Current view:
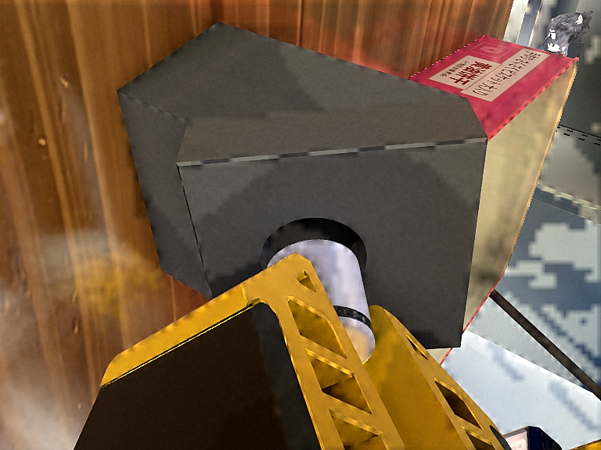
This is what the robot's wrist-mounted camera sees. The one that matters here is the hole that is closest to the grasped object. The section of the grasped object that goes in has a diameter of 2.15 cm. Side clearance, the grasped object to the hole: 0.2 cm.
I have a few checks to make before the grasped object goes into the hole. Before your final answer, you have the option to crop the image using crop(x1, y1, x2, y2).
crop(250, 140, 440, 330)
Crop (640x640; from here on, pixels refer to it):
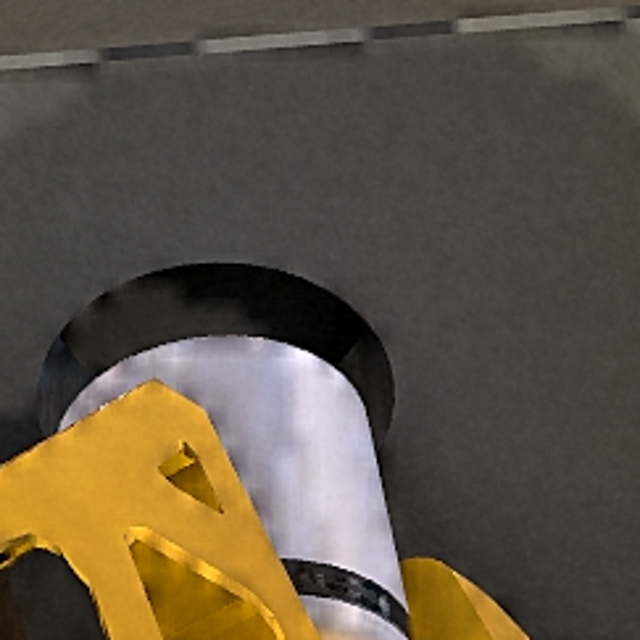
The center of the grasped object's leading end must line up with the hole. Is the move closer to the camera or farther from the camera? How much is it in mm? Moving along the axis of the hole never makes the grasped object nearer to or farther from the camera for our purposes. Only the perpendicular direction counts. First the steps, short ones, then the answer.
Leading end at (210, 438), hole at (215, 403)
Gap along the axis ≈ 5.4 mm
Pushed straight in, it lands at (208, 386)
Its miss has a component of 17.9 px closer to the camera
Scale that way ≈ 10.53 px/mm
Offset = 17.9 / 10.53 = 1.7 mm
Answer: farther, 1.7 mm
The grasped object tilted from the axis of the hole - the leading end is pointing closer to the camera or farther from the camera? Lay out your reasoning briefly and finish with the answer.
Leading end at (210, 438)
10 mm back along its center line: (226, 556)
If it were straight, that would be at (213, 544)
The difference has a component of 13.7 px farther from the camera
At about 10.79 px/mm, that's 13.7 / 10.79 = 1.3 mm
Its back end leans asin(1.3 / 10) = 7° that way, so its leading end points closer to the camera
Answer: closer
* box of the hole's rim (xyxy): [37, 263, 394, 529]
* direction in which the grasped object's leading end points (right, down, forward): [-0.09, -0.71, 0.70]
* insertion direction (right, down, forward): [-0.01, -0.62, 0.78]
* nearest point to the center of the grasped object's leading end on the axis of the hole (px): (217, 456)
